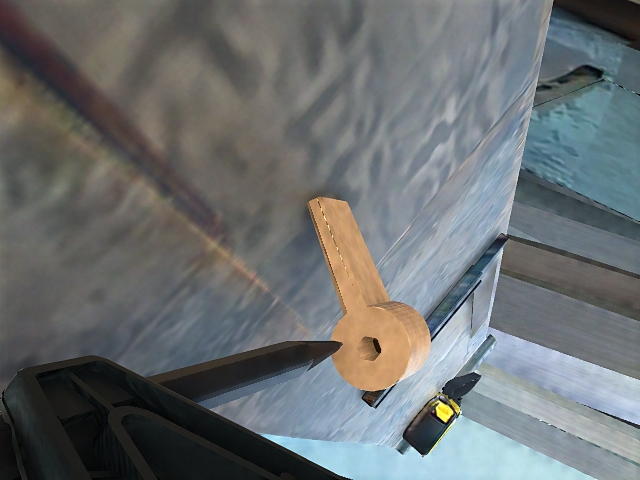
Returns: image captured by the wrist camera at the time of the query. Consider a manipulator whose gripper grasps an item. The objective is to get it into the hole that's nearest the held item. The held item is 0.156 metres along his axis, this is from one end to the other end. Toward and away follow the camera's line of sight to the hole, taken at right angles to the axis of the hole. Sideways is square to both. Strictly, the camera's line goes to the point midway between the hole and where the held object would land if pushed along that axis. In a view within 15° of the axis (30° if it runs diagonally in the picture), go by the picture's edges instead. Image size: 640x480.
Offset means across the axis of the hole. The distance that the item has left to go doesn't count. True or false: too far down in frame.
False

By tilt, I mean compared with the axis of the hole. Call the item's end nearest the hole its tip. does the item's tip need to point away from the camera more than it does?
yes

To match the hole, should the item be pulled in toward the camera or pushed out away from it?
Pulled in

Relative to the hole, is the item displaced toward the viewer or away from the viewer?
Away from the viewer
